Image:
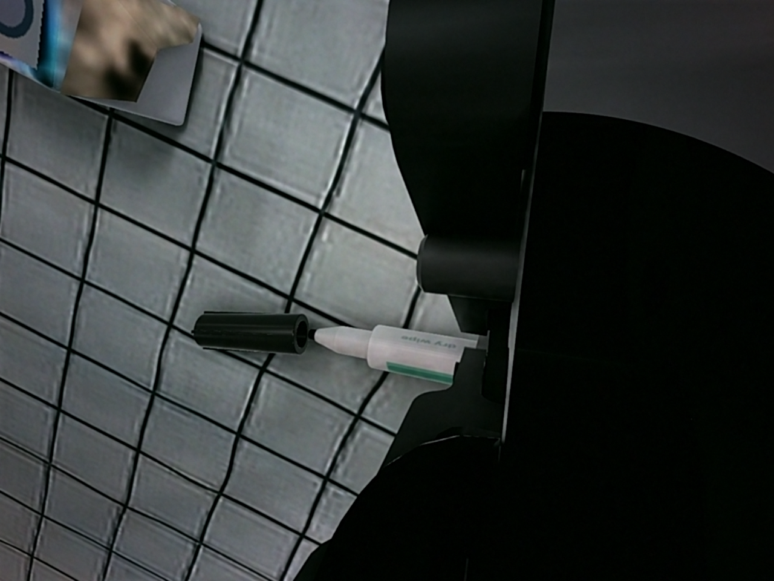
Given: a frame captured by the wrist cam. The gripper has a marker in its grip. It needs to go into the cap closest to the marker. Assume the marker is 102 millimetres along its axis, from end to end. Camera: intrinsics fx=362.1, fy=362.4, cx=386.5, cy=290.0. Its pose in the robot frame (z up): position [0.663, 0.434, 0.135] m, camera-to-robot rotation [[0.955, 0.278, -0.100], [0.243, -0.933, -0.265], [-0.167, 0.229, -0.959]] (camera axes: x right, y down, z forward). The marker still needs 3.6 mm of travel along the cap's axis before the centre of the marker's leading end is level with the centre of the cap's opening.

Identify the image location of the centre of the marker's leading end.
(310,333)
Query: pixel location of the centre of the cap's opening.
(302,334)
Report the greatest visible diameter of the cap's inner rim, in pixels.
27 px
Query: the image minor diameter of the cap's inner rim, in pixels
10 px
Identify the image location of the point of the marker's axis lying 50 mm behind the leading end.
(437,357)
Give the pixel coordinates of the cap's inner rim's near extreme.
(296,333)
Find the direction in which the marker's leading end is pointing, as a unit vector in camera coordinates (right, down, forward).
[-0.93, -0.12, 0.36]
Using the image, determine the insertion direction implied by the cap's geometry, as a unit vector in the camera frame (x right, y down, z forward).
[-0.99, -0.02, 0.17]
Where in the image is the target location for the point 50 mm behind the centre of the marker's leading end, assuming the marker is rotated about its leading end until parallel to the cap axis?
(442,339)
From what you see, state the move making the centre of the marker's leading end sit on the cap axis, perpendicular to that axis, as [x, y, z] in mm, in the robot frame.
[0.1, -0.3, 0.0]
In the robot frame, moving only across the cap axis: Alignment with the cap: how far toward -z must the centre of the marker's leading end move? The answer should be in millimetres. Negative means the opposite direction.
0
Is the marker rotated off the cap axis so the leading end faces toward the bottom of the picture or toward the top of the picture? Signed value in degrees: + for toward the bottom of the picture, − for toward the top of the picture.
-7
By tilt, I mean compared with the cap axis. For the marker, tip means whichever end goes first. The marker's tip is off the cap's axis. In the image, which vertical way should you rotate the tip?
Down
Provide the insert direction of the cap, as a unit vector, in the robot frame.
[-0.96, -0.27, 0.00]
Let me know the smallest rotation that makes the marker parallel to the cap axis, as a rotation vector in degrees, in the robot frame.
[-3, 12, 3]
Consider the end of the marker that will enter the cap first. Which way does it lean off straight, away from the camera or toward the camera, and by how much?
Away from the camera, 11°
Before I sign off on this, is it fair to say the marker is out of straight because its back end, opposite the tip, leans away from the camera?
No
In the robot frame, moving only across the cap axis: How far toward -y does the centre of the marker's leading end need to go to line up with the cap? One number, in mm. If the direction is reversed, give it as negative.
0
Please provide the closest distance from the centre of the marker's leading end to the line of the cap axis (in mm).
0 mm
